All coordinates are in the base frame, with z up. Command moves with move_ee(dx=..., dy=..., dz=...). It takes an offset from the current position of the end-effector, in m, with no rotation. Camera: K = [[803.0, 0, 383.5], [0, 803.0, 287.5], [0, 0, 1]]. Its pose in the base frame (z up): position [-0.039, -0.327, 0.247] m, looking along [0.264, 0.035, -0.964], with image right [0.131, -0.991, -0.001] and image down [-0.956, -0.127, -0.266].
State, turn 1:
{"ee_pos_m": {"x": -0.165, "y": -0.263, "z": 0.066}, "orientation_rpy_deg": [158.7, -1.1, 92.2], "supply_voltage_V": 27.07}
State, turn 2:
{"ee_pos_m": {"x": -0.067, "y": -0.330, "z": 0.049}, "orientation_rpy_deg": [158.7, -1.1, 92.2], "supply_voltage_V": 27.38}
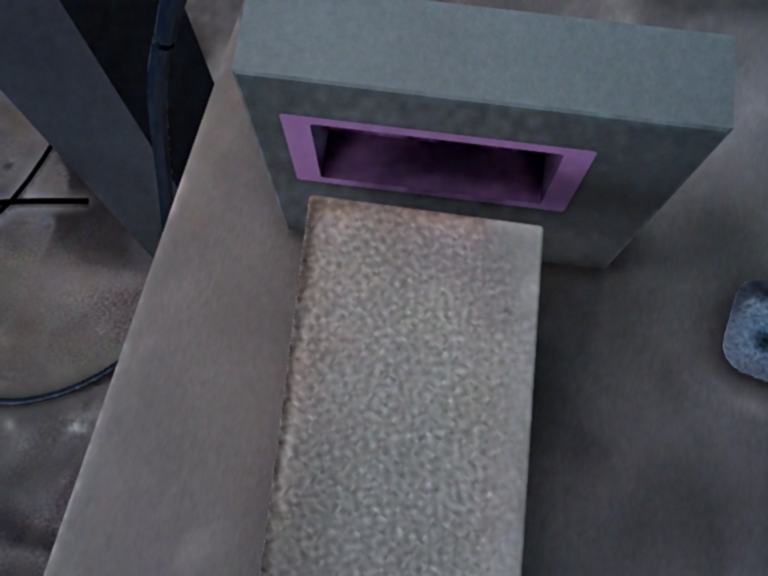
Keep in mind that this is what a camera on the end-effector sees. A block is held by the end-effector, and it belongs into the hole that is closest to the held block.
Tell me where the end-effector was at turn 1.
{"x": -0.165, "y": -0.263, "z": 0.066}
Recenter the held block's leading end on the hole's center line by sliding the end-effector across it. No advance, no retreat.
move_ee(dx=0.000, dy=0.000, dz=0.002)
